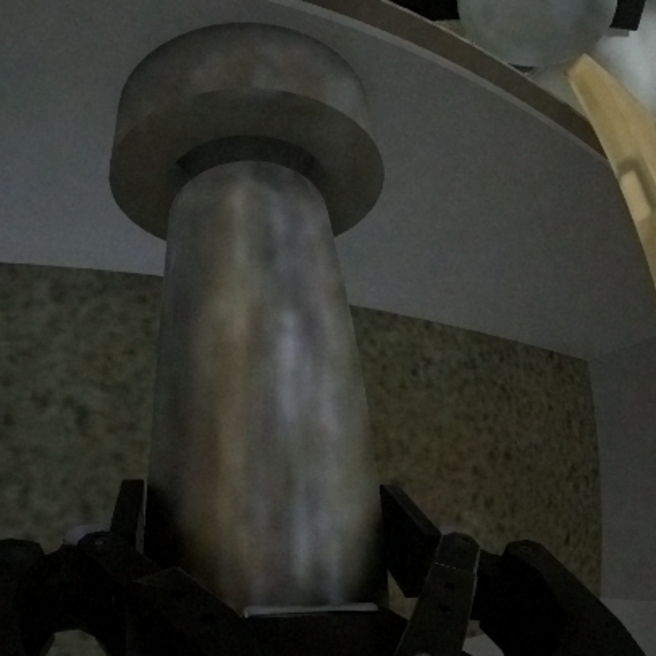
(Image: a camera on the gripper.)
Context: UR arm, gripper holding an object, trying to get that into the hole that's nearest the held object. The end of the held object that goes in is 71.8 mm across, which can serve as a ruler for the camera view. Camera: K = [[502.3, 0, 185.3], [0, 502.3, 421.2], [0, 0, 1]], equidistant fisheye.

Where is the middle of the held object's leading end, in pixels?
(248, 220)
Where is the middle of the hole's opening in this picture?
(247, 189)
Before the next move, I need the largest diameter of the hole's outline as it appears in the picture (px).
163
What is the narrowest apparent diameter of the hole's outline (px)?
97
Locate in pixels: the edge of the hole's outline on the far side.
(248, 232)
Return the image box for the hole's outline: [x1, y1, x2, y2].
[165, 135, 328, 232]
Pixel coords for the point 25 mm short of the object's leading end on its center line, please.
(251, 262)
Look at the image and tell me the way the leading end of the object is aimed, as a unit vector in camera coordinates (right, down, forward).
[0.02, -0.92, 0.38]
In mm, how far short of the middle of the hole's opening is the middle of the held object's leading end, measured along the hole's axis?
15 mm
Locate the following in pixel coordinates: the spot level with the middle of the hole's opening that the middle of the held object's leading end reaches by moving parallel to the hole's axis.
(247, 194)
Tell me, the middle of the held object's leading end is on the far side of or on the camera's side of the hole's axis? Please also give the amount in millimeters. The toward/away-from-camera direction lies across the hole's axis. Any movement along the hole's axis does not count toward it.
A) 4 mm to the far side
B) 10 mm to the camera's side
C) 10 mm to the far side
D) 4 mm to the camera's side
A
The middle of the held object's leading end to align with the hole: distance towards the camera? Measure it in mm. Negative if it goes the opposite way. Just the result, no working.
4
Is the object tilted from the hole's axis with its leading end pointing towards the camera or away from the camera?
Away
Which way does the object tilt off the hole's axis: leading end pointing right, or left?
Left
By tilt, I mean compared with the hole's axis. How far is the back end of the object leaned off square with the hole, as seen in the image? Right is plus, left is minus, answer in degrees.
2°
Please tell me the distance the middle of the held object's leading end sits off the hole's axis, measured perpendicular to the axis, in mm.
4
